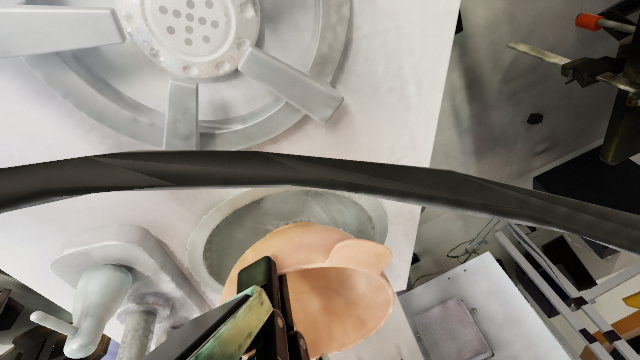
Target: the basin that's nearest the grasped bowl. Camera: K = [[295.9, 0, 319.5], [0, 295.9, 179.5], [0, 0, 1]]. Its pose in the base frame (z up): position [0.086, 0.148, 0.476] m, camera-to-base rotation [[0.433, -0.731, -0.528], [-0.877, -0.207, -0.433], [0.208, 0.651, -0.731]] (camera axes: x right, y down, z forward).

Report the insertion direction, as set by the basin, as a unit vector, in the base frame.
[0.00, 0.00, -1.00]
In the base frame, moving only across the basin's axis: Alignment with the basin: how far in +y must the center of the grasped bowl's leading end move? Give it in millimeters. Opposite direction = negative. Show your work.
Move right ≈ -4.1 mm, along [0.49, -0.87, 0.00]
Move away from the camera ≈ 5.0 mm, along [-0.87, -0.49, 0.00]
y: -4.1 × -0.87 + 5.0 × -0.49 = 1.1 mm
So: 1.1
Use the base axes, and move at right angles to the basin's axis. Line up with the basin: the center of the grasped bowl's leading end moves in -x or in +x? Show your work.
Move right ≈ -4.1 mm, along [0.49, -0.87, 0.00]
Move away from the camera ≈ 5.0 mm, along [-0.87, -0.49, 0.00]
x: -4.1 × 0.49 + 5.0 × -0.87 = -6.4 mm
So: -x
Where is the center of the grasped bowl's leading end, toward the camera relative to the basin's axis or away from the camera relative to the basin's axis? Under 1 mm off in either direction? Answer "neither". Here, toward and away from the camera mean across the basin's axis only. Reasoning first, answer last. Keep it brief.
Leading end at (299, 254), basin at (294, 252)
Gap along the axis ≈ 6.6 mm
Pushed straight in, it lands at (298, 247)
Its miss has a component of 3.5 px toward the camera
Scale that way ≈ 0.7 px/mm
Offset = 3.5 / 0.7 = 5.0 mm
So: toward
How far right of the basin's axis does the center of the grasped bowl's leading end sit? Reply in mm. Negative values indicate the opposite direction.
4.1
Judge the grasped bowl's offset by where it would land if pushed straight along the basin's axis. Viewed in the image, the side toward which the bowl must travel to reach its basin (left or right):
Left
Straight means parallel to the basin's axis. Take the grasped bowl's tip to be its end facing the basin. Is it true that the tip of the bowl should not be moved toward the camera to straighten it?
No
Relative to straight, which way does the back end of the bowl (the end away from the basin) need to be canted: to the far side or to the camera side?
Far side
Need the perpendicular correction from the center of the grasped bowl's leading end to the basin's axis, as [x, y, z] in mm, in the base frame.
[-6.4, 1.1, 0.0]
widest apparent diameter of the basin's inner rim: 173 px
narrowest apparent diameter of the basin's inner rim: 102 px
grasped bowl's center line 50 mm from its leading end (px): (309, 312)
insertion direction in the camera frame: [-0.21, -0.65, 0.73]
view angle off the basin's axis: 55°
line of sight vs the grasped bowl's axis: 52°
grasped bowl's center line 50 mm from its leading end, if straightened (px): (311, 314)
